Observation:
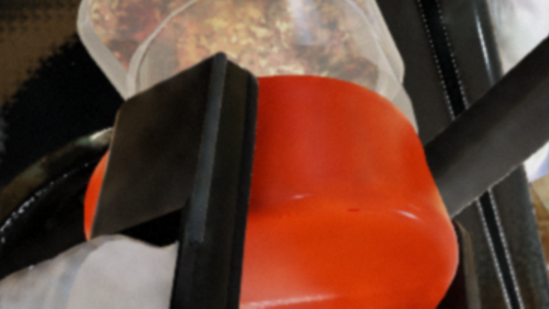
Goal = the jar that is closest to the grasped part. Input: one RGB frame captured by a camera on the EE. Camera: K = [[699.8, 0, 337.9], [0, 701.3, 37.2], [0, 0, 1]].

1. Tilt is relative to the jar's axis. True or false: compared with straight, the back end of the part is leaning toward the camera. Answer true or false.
false
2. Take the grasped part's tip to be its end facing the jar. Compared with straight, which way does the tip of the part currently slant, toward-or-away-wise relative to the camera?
Toward the camera
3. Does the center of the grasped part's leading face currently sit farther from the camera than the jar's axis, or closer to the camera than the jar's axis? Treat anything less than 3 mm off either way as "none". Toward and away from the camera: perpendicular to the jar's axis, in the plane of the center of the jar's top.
none
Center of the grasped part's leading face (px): (261, 194)
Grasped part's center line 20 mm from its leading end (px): (283, 302)
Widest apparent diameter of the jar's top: 287 px
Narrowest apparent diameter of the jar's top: 207 px
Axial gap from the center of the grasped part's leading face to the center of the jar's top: 6 mm
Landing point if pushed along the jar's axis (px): (256, 170)
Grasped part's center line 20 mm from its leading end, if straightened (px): (281, 293)
